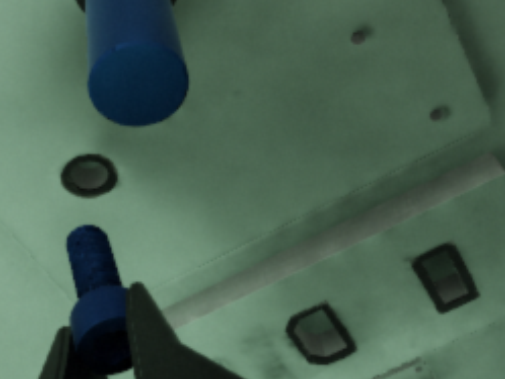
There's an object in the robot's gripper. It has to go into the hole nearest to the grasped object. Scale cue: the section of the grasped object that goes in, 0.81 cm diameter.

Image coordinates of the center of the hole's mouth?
[89, 176]

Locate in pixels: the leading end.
[86, 241]

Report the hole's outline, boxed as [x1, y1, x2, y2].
[70, 161, 108, 191]

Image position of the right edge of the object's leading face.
[108, 238]

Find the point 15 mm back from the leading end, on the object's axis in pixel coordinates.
[100, 293]

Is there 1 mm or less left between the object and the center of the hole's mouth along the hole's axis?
no

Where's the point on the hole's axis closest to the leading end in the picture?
[92, 268]

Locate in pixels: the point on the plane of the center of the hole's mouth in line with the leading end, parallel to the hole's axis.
[84, 151]

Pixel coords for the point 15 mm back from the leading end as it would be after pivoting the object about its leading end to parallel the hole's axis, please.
[88, 299]

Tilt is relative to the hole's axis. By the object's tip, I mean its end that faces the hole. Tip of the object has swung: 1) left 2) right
1

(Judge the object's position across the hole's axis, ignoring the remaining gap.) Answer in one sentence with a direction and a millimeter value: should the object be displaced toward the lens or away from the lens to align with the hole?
It should be displaced 7.0 mm away from the lens.

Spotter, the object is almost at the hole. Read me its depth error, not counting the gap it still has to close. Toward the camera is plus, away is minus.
+7.0 mm

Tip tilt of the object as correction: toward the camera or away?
As correction, the tip should be tilted 4.2° toward the camera.
